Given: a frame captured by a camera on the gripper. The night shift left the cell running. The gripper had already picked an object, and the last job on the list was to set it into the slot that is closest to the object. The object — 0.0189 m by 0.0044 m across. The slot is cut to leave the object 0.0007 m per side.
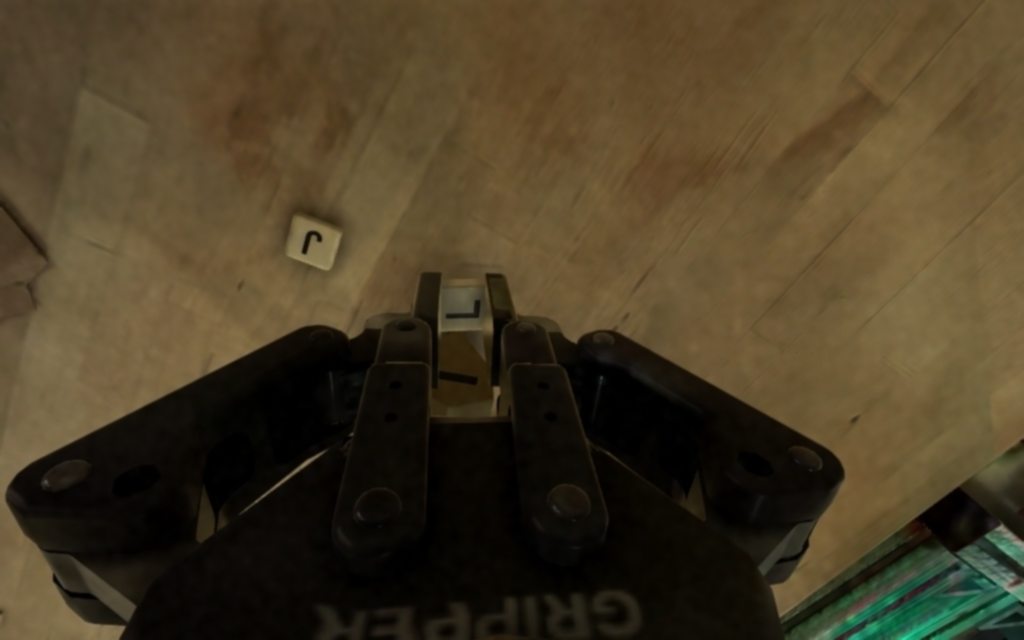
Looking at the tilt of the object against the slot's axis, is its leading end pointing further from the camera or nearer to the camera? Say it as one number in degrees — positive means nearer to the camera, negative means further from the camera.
-11

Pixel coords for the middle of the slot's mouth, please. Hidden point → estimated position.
(451, 376)

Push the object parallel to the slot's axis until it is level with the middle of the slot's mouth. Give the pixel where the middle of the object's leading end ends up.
(450, 383)

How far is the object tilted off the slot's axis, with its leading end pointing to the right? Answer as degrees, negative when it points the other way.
8

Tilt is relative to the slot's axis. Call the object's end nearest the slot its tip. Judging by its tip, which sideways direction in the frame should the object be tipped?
Left

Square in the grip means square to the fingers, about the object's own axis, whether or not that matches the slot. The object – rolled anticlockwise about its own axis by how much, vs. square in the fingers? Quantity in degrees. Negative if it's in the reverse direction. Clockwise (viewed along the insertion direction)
6

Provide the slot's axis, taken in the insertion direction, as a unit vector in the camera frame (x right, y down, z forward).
[-0.23, 0.88, 0.42]

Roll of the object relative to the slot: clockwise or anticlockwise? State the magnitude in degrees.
Anticlockwise, 10°

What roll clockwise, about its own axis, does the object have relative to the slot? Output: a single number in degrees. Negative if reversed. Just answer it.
-10

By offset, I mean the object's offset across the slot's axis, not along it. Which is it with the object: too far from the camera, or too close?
Too close to the camera, 4.8 mm.

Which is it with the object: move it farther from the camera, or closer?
Move it farther from the camera, 4.8 mm.

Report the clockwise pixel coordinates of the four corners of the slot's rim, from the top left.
(426, 368), (478, 377), (477, 385), (424, 376)

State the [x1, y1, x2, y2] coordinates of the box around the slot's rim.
[424, 368, 478, 385]

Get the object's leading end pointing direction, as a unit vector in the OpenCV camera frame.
[-0.09, 0.80, 0.59]

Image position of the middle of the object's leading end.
(462, 328)

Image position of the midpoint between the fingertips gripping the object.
(463, 299)

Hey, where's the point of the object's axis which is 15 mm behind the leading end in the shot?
(463, 292)

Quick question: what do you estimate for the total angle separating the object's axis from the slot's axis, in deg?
13°
